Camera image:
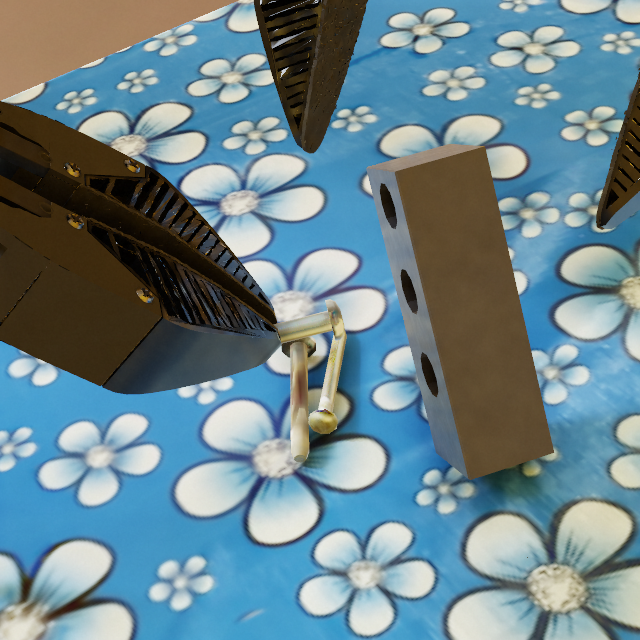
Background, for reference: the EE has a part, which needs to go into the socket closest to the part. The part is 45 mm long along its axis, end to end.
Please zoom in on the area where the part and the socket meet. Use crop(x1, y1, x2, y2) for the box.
crop(250, 220, 470, 440)
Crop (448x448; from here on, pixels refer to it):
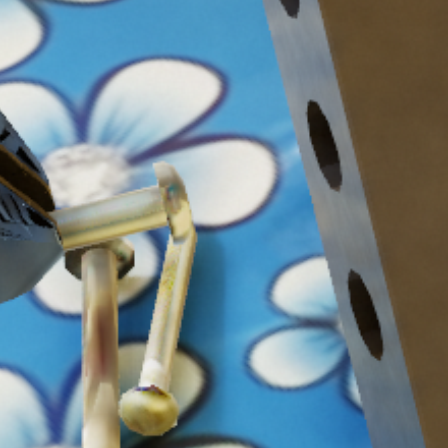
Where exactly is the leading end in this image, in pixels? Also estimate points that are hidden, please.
(188, 198)
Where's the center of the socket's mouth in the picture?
(324, 145)
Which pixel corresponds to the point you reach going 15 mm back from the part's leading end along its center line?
(80, 225)
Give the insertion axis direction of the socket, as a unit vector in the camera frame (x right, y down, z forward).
[0.94, -0.28, 0.17]
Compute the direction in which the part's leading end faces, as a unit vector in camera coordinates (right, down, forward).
[0.97, -0.25, 0.00]
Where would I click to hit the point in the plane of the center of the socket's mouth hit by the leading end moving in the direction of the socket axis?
(325, 157)
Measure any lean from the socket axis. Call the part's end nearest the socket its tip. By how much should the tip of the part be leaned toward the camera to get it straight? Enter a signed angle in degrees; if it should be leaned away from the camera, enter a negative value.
-10°
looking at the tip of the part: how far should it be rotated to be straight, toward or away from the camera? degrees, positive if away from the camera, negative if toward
+10°
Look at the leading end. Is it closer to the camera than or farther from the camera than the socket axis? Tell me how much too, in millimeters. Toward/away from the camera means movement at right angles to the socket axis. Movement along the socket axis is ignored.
Farther, 1 mm
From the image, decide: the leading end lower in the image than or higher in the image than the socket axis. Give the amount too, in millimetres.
Lower, 2 mm
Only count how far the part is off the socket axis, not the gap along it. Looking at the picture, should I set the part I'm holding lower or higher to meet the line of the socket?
higher
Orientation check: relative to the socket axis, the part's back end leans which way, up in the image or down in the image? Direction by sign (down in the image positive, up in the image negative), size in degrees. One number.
-2
